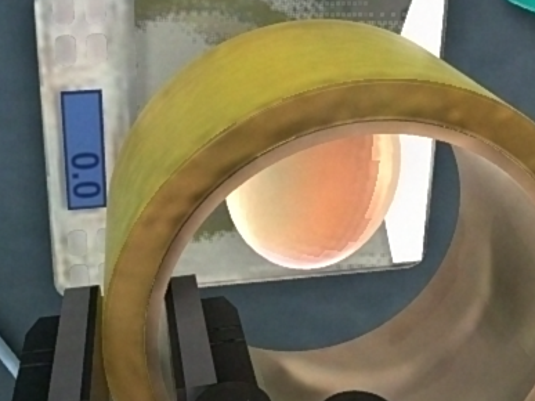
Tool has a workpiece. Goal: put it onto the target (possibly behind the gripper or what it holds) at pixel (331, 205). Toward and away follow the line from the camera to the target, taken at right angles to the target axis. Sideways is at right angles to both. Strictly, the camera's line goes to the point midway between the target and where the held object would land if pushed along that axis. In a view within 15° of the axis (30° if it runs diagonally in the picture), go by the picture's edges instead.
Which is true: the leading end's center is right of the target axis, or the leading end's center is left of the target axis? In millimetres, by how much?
left, 6 mm
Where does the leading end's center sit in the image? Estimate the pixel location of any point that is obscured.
(308, 214)
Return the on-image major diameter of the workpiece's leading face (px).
400 px
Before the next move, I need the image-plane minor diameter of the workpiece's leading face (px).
355 px
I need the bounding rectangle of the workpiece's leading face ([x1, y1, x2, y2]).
[106, 18, 498, 384]
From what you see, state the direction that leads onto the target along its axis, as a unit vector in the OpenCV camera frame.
[-0.15, -0.31, 0.94]
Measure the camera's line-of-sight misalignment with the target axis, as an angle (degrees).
29°
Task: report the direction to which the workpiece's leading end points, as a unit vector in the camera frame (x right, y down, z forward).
[-0.14, -0.31, 0.94]
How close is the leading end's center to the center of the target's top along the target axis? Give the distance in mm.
4 mm
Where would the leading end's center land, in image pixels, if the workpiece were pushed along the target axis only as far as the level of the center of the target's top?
(305, 208)
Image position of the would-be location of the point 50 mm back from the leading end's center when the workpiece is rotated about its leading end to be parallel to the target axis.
(365, 323)
